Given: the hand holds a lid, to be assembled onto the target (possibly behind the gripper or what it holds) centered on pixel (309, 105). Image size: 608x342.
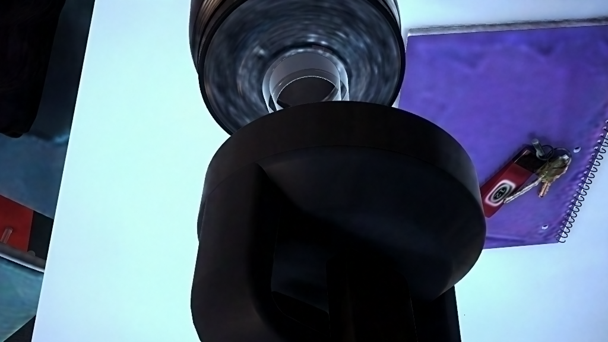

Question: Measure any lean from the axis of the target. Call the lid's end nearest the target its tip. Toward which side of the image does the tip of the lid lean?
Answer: Right
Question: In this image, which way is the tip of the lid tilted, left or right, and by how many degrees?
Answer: Right, 10 degrees
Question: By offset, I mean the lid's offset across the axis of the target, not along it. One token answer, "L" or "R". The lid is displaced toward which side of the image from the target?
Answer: R
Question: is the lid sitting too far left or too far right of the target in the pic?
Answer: too far right
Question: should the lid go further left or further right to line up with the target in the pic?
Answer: further left
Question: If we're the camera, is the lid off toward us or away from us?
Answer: toward us
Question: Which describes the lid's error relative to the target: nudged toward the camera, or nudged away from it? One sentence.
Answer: It's nudged toward the camera.
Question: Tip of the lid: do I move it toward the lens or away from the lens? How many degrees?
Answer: Away from the lens, 6°
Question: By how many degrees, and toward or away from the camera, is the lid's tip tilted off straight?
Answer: 6 degrees, toward the camera.
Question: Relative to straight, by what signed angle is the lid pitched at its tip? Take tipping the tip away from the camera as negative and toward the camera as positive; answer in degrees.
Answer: +6°
